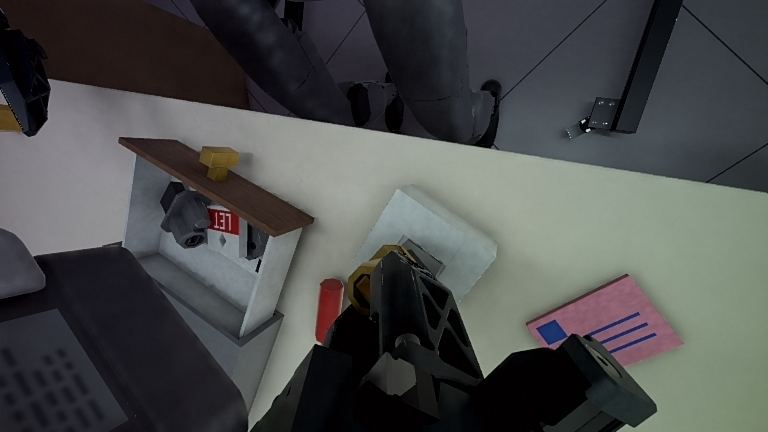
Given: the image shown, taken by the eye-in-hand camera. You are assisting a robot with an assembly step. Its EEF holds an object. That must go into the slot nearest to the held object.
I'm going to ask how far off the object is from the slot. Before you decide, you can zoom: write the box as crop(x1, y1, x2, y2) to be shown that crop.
crop(340, 210, 530, 400)
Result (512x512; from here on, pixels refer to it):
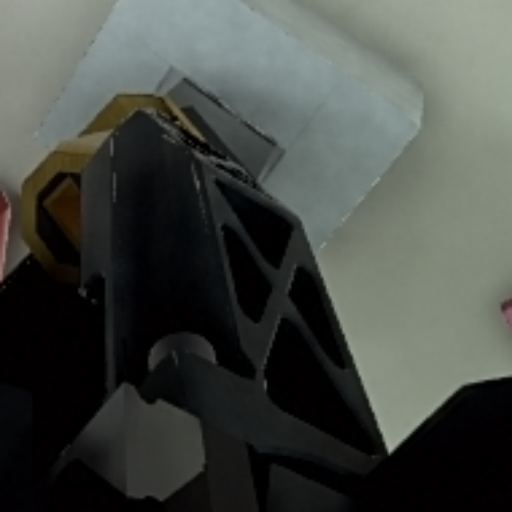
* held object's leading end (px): [215, 164]
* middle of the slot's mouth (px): [210, 132]
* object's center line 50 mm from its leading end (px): [97, 210]
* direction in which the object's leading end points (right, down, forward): [0.47, 0.01, 0.88]
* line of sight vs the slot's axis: 23.2°
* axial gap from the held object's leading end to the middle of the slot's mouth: 6 mm
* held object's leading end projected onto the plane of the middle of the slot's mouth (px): [221, 154]
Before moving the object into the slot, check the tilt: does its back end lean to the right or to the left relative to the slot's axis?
left
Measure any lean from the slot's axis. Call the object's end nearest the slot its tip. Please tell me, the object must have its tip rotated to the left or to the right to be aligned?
To the left.
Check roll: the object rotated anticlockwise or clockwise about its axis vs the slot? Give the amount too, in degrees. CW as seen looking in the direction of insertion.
clockwise, 9.0°
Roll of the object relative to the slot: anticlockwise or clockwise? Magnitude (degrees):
clockwise, 9.0°
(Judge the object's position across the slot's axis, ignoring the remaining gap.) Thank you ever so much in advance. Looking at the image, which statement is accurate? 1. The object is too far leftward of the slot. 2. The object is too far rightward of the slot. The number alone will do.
2
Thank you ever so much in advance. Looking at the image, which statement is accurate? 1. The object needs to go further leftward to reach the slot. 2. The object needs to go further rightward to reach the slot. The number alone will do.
1
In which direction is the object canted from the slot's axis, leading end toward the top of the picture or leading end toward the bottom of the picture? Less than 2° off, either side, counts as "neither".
down
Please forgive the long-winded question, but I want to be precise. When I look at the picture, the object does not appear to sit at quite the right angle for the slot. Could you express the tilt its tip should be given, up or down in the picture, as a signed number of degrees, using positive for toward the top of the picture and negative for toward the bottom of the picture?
+10.4°
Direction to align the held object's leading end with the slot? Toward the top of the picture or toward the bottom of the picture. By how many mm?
up, 5 mm
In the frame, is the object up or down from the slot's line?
It's down from the line in the frame.
